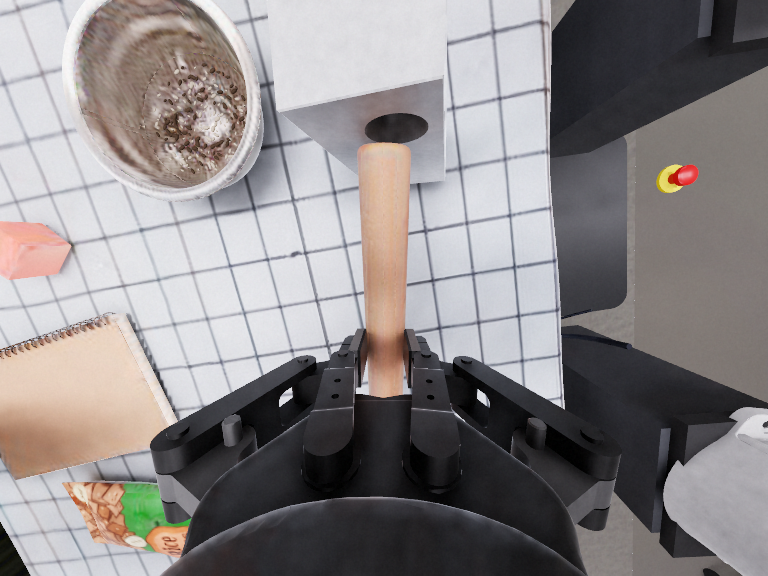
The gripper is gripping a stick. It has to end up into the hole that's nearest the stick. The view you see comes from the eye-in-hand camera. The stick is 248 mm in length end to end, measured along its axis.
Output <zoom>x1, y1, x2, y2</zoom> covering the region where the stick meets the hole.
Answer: <zoom>200, 20, 510, 330</zoom>
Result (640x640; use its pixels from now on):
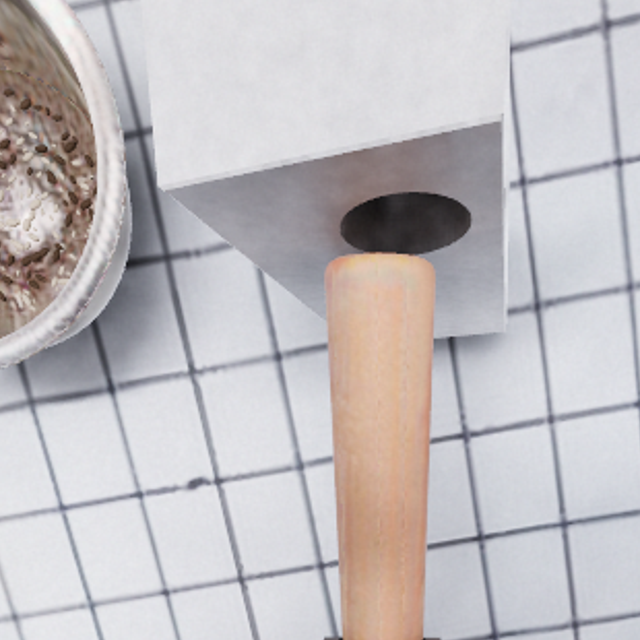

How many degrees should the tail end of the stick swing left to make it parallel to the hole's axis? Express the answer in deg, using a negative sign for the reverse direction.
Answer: -1.1

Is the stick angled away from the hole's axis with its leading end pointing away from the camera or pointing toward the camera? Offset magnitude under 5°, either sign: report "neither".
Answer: toward

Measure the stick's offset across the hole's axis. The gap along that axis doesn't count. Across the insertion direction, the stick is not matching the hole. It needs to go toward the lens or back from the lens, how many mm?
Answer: Toward the lens, 4.6 mm.

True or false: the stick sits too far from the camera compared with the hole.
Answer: True

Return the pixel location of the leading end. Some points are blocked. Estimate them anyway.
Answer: (379, 259)

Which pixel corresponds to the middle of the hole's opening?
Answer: (404, 228)

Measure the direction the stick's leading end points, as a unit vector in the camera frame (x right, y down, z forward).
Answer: [-0.01, -0.92, -0.39]

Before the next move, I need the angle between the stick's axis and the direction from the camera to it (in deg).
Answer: 81.1°

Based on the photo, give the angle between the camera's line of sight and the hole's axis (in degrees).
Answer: 65.1°

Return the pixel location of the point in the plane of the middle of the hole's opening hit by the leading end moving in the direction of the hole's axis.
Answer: (378, 239)

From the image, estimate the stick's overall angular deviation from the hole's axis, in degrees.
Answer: 13.3°
